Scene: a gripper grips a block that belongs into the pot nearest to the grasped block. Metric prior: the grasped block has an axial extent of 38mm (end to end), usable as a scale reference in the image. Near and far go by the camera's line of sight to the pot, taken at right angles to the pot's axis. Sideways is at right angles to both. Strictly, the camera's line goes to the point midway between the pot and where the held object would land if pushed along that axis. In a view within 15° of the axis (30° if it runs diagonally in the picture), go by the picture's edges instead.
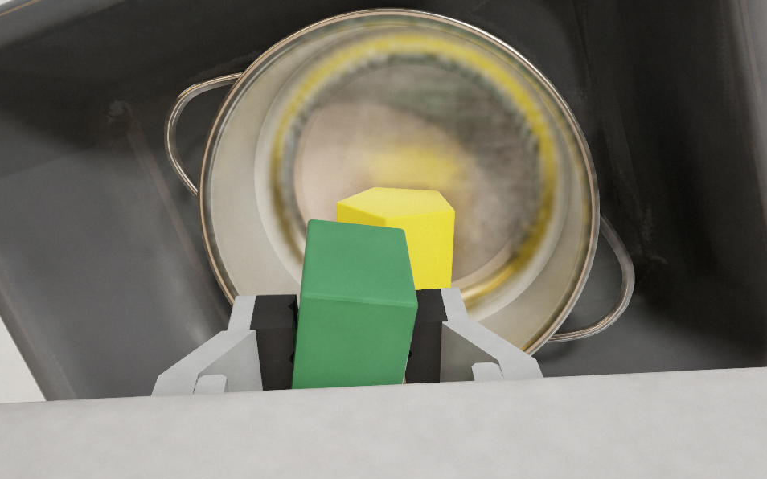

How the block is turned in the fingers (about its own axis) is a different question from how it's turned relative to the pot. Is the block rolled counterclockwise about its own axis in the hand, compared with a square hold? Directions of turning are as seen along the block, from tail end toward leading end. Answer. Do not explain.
no
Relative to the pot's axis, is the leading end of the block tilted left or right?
left
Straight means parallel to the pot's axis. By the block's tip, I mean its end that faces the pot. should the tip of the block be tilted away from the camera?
yes
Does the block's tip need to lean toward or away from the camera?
It needs to lean away from the camera.
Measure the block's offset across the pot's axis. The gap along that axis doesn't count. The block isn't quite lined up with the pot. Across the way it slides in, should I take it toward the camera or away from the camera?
toward
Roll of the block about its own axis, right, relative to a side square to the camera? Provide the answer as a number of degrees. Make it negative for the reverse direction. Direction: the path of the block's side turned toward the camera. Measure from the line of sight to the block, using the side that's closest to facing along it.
8
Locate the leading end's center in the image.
(349, 282)
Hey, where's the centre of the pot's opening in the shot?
(390, 224)
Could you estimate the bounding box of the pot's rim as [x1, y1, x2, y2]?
[207, 20, 587, 391]
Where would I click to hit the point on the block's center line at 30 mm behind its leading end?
(350, 346)
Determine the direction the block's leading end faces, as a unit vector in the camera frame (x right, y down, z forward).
[-0.07, -0.48, 0.87]
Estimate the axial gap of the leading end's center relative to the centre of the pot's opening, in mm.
20.9 mm
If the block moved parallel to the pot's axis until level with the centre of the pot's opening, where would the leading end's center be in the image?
(363, 256)
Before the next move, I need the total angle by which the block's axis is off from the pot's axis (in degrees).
15°
